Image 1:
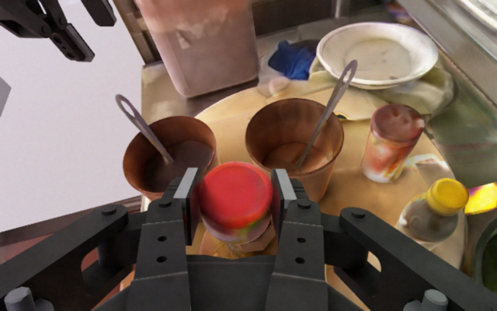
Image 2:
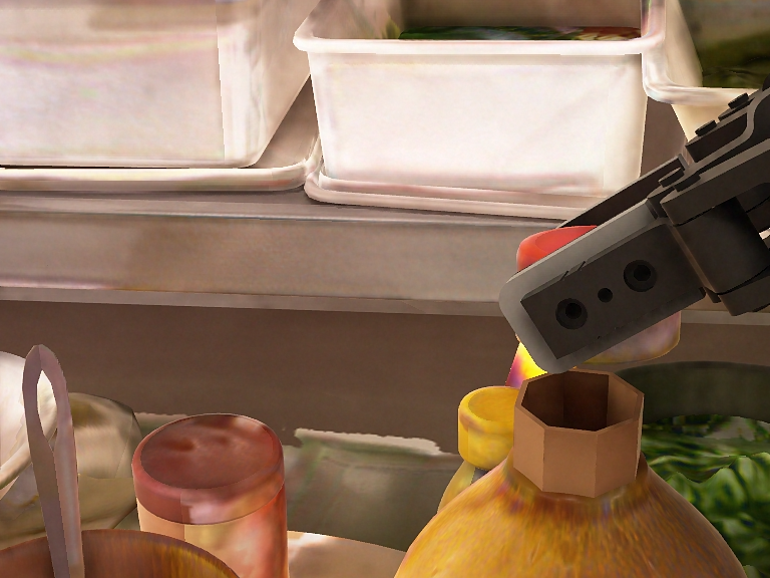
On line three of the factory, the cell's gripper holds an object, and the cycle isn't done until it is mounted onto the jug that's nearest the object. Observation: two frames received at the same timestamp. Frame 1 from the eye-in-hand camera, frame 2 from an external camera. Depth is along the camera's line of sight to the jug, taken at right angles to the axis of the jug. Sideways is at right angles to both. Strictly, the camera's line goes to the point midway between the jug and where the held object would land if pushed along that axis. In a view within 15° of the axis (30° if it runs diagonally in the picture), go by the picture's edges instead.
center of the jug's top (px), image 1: (248, 218)
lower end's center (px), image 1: (236, 211)
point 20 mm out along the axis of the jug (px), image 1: (242, 203)
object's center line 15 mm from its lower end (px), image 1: (236, 197)
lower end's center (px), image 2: (596, 338)
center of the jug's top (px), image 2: (579, 399)
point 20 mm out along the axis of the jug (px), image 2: (582, 322)
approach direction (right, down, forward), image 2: [0.03, 0.89, 0.46]
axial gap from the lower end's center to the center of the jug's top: 18.3 mm
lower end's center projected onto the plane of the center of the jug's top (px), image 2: (593, 409)
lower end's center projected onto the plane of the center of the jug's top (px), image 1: (242, 225)
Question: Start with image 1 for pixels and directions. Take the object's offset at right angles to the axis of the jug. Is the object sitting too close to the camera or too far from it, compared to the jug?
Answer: Too close
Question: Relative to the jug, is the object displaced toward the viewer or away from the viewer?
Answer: Toward the viewer
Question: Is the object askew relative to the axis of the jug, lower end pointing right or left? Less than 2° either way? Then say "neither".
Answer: left
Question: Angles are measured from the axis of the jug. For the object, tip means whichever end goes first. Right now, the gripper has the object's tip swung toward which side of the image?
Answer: Left
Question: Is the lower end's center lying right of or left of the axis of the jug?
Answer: left
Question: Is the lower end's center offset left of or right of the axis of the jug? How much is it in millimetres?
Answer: 4.7 mm left
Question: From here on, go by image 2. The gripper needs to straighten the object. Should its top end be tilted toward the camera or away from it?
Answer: toward
